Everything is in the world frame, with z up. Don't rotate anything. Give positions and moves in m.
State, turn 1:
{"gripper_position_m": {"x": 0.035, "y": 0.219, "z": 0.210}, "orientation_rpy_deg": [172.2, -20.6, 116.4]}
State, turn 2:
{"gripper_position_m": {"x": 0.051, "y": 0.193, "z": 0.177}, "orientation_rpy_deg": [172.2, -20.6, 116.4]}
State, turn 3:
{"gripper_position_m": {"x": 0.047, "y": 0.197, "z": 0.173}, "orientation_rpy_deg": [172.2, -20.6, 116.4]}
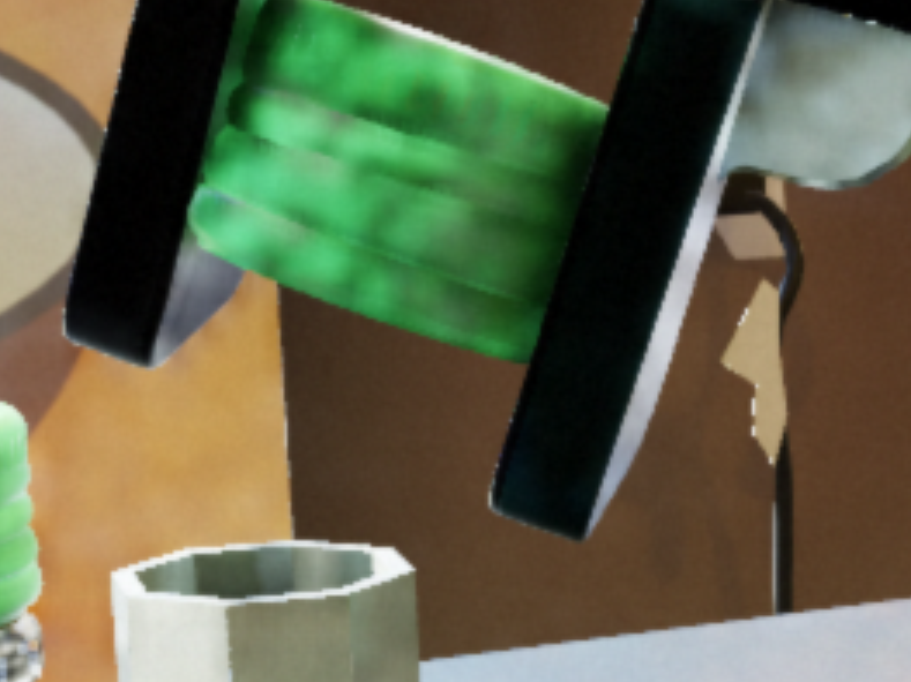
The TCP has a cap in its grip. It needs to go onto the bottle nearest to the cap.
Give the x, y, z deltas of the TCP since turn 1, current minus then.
{"x": 0.012, "y": -0.022, "z": -0.037}

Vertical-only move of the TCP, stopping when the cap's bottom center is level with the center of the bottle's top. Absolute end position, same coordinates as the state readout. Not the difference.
{"x": 0.047, "y": 0.197, "z": 0.155}

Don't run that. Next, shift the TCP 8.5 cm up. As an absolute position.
{"x": 0.047, "y": 0.197, "z": 0.258}
